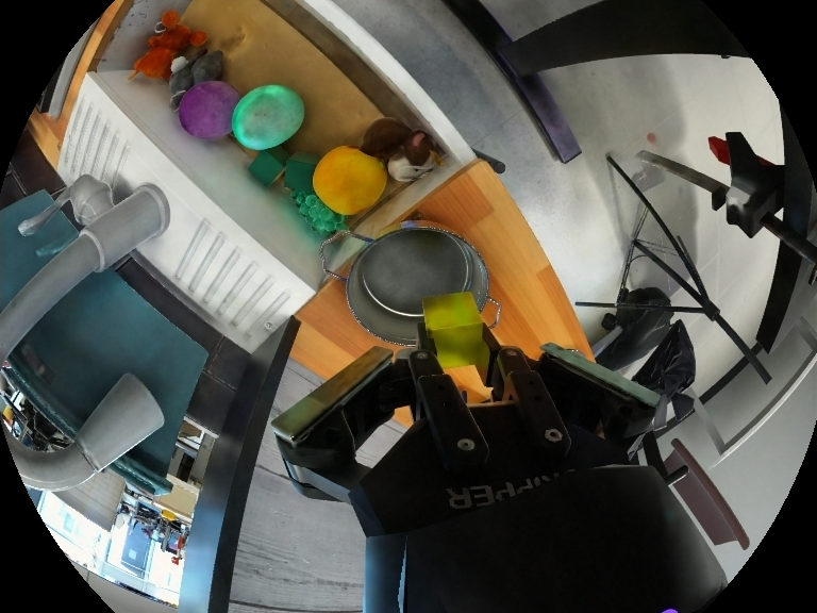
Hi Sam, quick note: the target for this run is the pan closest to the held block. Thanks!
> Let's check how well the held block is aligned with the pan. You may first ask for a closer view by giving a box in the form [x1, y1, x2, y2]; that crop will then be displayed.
[220, 140, 560, 480]
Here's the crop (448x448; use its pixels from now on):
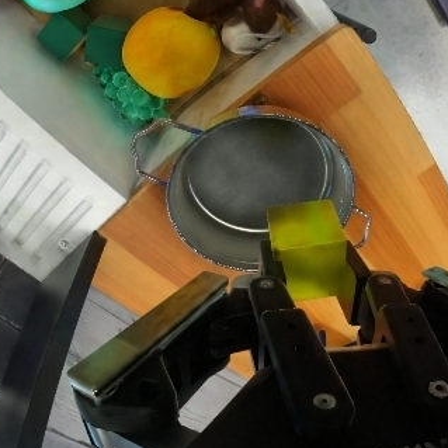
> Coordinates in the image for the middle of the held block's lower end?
(300, 230)
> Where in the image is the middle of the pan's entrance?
(262, 204)
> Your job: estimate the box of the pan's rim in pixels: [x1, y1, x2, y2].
[169, 118, 352, 269]
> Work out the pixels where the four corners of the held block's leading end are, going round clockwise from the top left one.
(266, 206), (330, 198), (330, 251), (272, 259)
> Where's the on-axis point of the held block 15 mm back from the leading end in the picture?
(305, 252)
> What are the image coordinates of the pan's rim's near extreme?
(244, 119)
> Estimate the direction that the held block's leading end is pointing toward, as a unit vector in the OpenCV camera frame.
[-0.05, -0.59, 0.81]
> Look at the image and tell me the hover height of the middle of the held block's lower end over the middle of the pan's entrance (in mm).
29.3
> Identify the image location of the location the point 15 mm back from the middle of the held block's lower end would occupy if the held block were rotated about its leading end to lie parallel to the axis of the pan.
(305, 252)
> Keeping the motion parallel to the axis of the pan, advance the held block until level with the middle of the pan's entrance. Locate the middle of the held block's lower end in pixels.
(292, 194)
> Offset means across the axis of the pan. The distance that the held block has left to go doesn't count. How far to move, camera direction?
2.5 mm away from the camera.
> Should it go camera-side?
No.
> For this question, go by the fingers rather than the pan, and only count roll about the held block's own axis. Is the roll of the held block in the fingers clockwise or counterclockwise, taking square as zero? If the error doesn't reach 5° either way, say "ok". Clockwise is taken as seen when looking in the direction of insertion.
counterclockwise
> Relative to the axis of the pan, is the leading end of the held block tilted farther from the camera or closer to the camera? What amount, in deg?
1° farther
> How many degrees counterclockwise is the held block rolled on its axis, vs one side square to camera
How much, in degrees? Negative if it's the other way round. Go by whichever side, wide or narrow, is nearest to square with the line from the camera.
-8
